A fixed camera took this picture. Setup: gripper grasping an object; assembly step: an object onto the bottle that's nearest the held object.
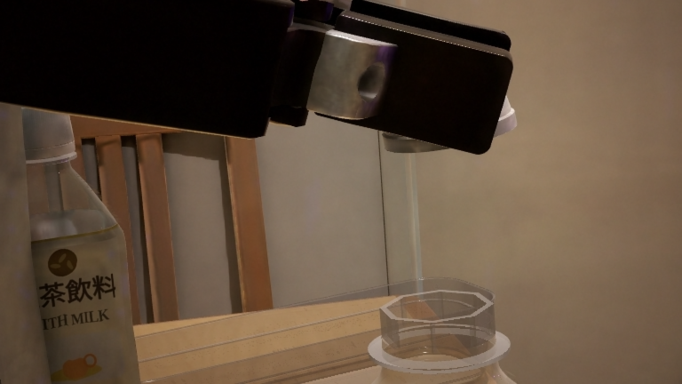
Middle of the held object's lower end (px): (450, 136)
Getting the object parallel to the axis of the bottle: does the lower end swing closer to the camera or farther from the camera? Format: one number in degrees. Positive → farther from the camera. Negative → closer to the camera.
-1
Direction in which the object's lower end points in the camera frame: [0.22, 0.95, 0.21]
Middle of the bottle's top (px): (436, 305)
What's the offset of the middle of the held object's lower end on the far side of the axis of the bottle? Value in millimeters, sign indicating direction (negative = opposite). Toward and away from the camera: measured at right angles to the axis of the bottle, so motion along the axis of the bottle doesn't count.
+10
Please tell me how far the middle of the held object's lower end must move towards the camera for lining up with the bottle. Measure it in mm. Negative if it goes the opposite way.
+10
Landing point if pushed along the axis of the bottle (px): (459, 291)
